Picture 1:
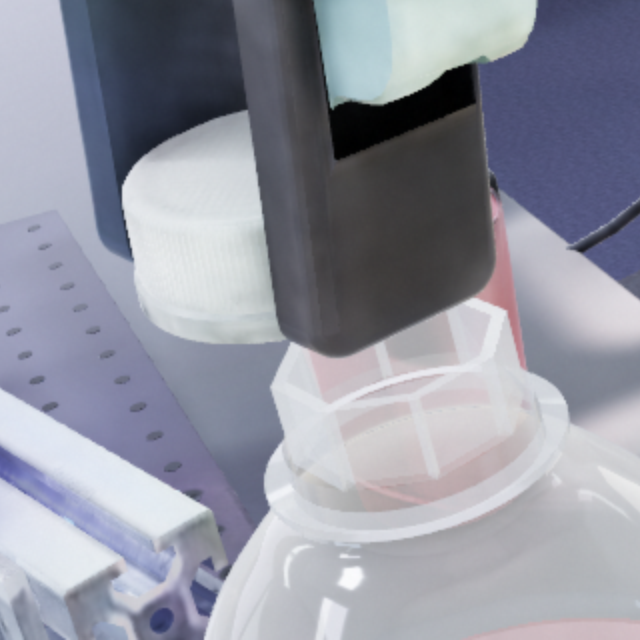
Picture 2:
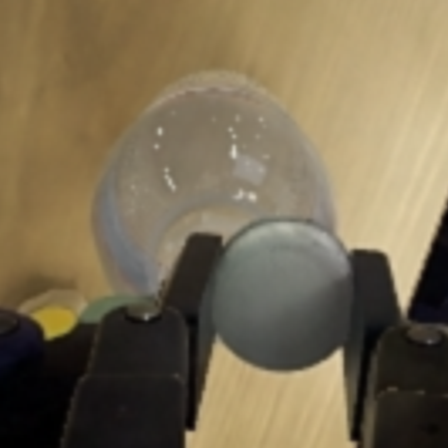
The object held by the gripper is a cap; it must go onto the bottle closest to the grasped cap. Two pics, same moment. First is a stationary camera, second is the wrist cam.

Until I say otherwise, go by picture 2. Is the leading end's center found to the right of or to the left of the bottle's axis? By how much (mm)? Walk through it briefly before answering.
Leading end at (284, 285), bottle at (217, 276)
Gap along the axis ≈ 6.3 mm
Pushed straight on, it lands at (282, 275)
Its miss has a component of 64.6 px right
Scale that way ≈ 4.9 px/mm
Offset = 64.6 / 4.9 = 13.2 mm
Final answer: 13.2 mm right

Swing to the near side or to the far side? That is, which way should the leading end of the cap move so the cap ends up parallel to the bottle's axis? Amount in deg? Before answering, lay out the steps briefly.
Leading end at (284, 285)
10 mm back along its center line: (284, 302)
If it were straight, that would be at (288, 301)
The difference has a component of 0.3 px to the far side
At about 5.02 px/mm, that's 0.3 / 5.02 = 0.1 mm
Its back end leans asin(0.1 / 10) = 1° that way, so its leading end points to the near side
Final answer: 1° to the far side

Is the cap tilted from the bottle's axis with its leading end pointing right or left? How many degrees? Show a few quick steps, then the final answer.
Leading end at (284, 285)
10 mm back along its center line: (284, 302)
If it were straight, that would be at (288, 301)
The difference has a component of 4.9 px left
At about 5.34 px/mm, that's 4.9 / 5.34 = 0.9 mm
Its back end leans asin(0.9 / 10) = 5° that way, so its leading end points right
Final answer: 5° right

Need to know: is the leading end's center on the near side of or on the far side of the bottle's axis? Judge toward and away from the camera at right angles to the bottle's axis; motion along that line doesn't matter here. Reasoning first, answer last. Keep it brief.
Picture 2: leading end at (284, 285), bottle at (217, 276)
Picture 1: leading end at (285, 269), bottle at (389, 348)
Let g be the gap along the axis, d the offset away from picture 2's camera, and s the offset to the right in picture 2
s ≈ 13.2 mm
In picture 2 it looks 1.6 mm out along the axis: 0.3 g + 0.95 d - 0.13 s = 1.6
In picture 1 it looks 10.3 mm out along the axis: 0.9 g + 0.3 d + 0.32 s = 10.3
Solving: g = 6.2 mm, d = 1.5 mm
Final answer: far side
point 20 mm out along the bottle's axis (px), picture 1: (338, 161)
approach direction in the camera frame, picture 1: [0.20, 0.90, 0.38]
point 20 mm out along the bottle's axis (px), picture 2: (216, 309)
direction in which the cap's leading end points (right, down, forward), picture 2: [-0.07, -0.31, 0.95]
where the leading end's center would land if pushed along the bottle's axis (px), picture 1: (301, 325)

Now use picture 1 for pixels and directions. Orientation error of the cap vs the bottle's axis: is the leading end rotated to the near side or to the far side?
far side

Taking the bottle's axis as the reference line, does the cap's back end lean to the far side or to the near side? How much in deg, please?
4° to the near side
